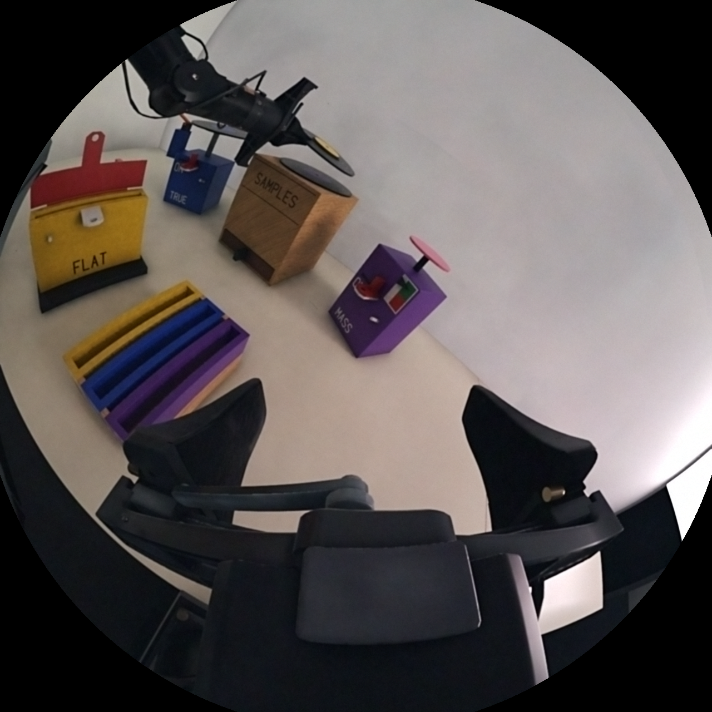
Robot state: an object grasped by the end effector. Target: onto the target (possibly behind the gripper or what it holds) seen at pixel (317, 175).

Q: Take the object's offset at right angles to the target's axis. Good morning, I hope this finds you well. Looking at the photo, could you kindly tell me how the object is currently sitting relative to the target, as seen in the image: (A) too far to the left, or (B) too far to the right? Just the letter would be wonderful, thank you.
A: A

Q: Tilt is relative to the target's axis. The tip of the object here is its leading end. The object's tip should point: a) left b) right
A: b

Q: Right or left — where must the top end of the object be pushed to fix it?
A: It must be pushed to the left.

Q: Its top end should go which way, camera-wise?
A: Away from the camera.

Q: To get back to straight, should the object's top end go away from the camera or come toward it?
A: Away

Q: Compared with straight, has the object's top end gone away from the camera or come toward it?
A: Toward
